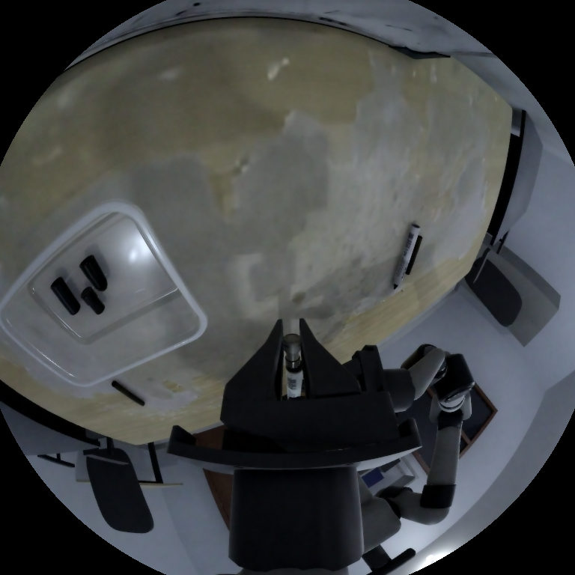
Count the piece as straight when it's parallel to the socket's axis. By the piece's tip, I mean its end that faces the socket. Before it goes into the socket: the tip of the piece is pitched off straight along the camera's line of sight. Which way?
Toward the lens
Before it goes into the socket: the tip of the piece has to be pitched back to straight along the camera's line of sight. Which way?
Away from the lens
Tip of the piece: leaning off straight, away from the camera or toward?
Toward
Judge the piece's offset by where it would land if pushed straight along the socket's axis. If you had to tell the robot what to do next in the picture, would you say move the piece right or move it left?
I'd say move it right.
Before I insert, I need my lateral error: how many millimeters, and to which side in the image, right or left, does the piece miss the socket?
1.5 mm, left
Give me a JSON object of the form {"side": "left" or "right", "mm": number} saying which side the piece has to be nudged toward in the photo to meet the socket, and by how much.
{"side": "right", "mm": 1.5}
